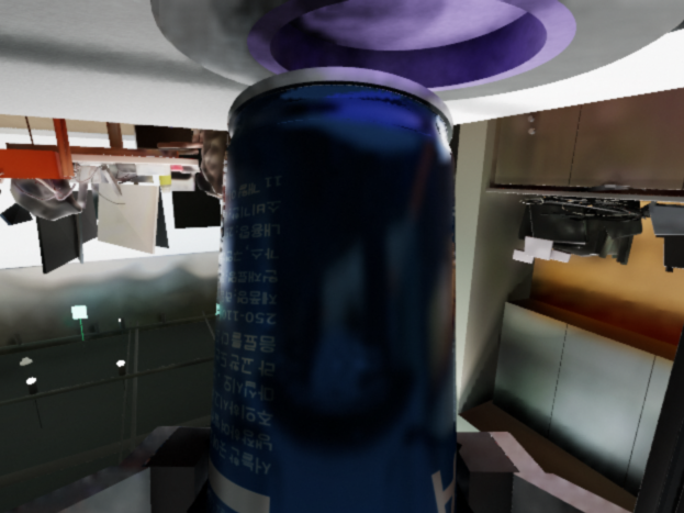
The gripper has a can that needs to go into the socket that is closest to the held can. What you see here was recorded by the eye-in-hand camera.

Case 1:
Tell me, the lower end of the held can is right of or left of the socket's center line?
left

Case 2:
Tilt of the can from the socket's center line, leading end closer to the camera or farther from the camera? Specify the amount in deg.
farther, 18°

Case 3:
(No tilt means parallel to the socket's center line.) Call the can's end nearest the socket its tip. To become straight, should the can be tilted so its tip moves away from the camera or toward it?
It should be tilted so its tip moves toward the camera.

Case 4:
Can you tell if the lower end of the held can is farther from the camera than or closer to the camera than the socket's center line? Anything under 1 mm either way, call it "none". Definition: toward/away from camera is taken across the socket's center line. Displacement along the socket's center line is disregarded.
farther

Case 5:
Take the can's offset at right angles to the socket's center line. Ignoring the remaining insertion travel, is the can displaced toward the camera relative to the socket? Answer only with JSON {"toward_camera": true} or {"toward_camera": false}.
{"toward_camera": false}

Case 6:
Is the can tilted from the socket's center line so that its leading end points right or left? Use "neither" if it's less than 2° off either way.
neither

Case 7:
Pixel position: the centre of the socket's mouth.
x=400, y=58

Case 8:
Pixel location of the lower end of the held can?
x=340, y=134

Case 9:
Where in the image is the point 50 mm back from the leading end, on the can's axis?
x=336, y=344

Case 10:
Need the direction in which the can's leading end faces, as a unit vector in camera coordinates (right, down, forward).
[0.02, -1.00, 0.08]

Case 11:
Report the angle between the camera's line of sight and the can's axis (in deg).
65°

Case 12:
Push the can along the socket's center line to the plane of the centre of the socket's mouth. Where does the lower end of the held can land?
x=341, y=61
